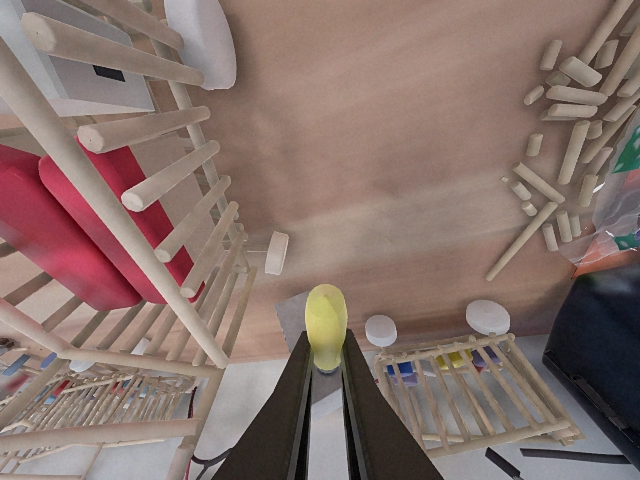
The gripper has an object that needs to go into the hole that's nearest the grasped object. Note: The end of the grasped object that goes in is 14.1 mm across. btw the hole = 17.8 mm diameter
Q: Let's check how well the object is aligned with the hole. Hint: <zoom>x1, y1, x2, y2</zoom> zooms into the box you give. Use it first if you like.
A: <zoom>270, 280, 400, 410</zoom>
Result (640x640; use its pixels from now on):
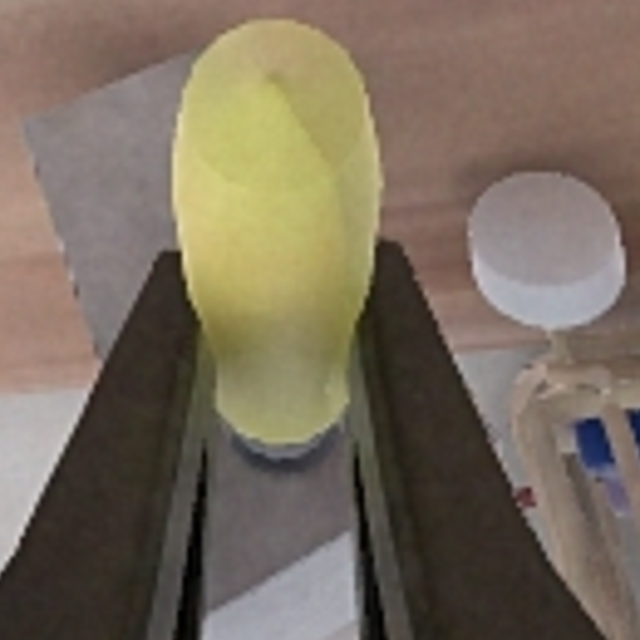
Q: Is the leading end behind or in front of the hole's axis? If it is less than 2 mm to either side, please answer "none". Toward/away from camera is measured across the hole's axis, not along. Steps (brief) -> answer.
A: Leading end at (281, 395), hole at (282, 402)
Gap along the axis ≈ 17.7 mm
Pushed straight in, it lands at (286, 451)
Its miss has a component of 49.5 px toward the viewer
Scale that way ≈ 8.0 px/mm
Offset = 49.5 / 8.0 = 6.2 mm
Answer: In front
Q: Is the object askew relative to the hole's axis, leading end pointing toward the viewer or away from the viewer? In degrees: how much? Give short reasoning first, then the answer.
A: If it were straight, the object would be seen about 22° from end-on
It's seen about 10° from end-on
Its rear end leans 22 - 10 = 12° toward the viewer, so its leading end points away from the viewer
Answer: Away, 12 degrees
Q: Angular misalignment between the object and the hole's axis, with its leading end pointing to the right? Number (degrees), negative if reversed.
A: 0
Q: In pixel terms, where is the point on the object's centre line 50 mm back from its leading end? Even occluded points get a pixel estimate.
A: (270, 274)
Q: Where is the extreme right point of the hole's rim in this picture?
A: (346, 395)
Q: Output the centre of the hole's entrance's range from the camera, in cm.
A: 16.4 cm
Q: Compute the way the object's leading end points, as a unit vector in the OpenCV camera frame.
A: [0.04, 0.66, 0.75]
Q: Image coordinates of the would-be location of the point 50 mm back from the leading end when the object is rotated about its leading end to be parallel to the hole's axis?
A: (259, 167)
